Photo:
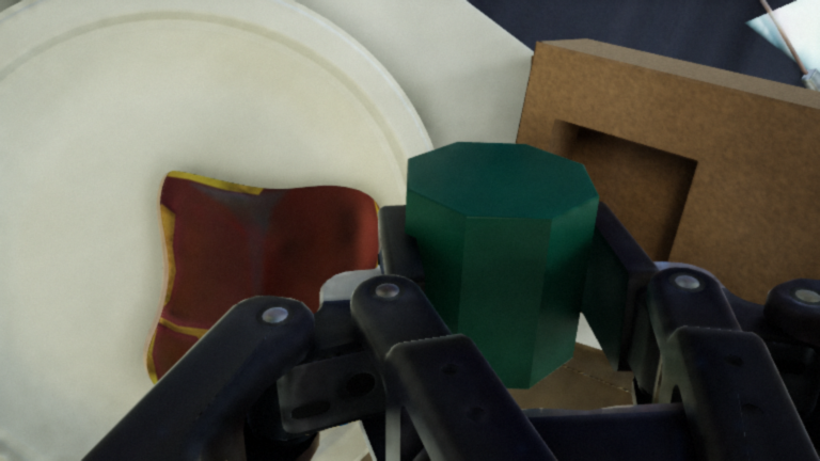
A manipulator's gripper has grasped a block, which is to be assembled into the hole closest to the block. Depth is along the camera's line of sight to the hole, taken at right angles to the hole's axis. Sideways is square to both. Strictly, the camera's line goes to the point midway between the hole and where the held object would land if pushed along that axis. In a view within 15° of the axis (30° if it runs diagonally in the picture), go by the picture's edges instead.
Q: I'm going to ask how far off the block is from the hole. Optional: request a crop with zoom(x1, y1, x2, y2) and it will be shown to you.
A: zoom(370, 11, 820, 461)
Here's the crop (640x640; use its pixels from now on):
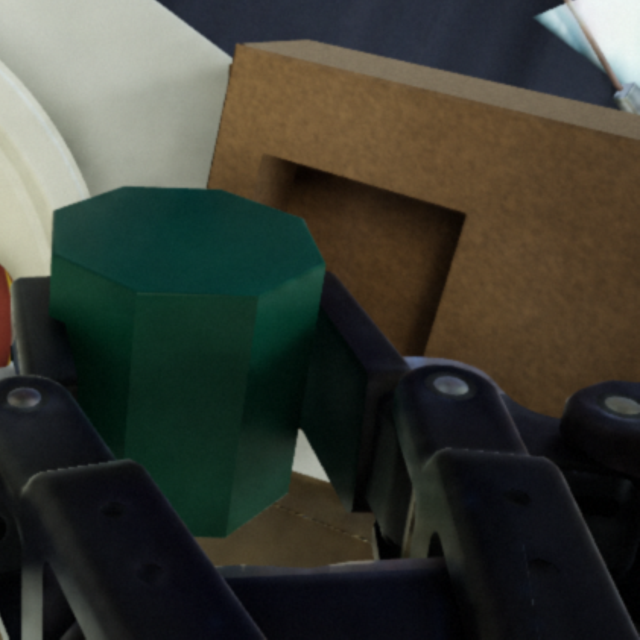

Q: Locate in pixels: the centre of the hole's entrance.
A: x=331, y=287

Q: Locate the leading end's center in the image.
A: x=246, y=316

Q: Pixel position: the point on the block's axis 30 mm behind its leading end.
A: x=122, y=379

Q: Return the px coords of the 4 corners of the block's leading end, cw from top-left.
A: x=214, y=185, x=312, y=220, x=278, y=441, x=191, y=396

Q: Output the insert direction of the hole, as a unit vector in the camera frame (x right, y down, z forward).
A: [0.61, -0.22, 0.76]

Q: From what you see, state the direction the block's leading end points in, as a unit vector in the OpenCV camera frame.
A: [0.71, -0.31, 0.63]

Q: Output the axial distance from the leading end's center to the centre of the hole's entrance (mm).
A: 32.5 mm

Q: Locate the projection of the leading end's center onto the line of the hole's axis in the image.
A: x=248, y=327

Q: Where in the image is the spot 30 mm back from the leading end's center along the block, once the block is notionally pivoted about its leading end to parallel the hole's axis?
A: x=146, y=362

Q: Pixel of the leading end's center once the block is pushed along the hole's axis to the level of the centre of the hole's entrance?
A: x=329, y=277

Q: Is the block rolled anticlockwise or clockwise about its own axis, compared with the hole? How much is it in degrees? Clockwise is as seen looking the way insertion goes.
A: anticlockwise, 1°

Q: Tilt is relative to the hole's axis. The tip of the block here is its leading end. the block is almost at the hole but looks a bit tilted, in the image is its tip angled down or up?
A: its tip is angled up.

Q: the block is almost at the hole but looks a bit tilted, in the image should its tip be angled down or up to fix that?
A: its tip should be angled down.

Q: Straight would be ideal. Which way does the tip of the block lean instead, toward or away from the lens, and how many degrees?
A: Toward the lens, 11°

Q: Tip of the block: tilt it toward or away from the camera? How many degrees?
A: Away, 11°
